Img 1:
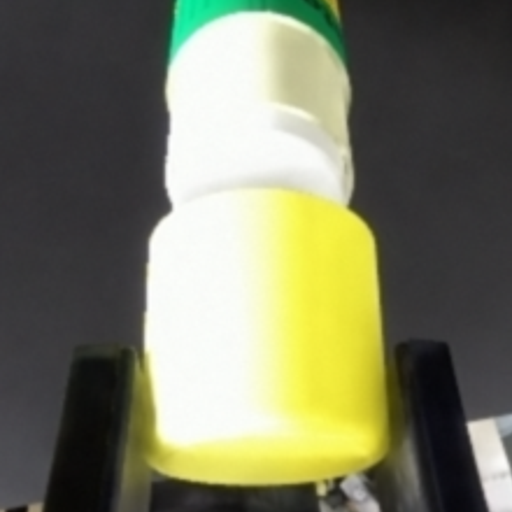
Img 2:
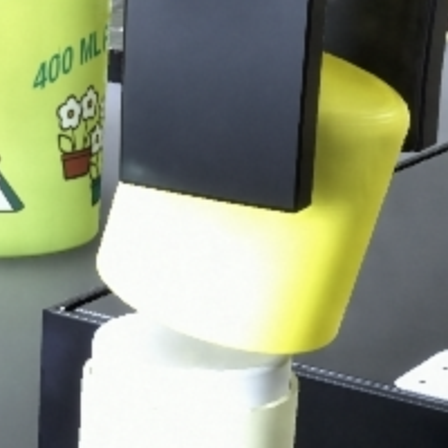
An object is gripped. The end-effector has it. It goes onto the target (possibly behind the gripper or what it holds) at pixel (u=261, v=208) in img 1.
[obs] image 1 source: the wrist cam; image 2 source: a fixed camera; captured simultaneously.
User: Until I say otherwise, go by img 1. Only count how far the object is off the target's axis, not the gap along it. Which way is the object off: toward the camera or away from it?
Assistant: Away from the camera, 2.7 mm.
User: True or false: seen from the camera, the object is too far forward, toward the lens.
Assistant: False
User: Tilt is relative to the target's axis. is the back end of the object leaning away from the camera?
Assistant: yes
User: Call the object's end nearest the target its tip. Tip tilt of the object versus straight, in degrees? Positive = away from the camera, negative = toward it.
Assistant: -14°
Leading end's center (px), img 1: x=263, y=255
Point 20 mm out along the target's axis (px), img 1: x=262, y=319
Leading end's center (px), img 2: x=217, y=293
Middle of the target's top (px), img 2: x=193, y=338
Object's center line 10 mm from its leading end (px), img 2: x=240, y=219
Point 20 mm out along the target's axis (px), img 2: x=203, y=181
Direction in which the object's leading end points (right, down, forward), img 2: [-0.25, 0.87, 0.41]
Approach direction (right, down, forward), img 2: [-0.04, 0.95, 0.32]
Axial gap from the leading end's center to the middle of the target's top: 6.3 mm
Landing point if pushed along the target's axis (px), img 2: x=214, y=341
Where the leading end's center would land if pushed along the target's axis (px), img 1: x=263, y=223
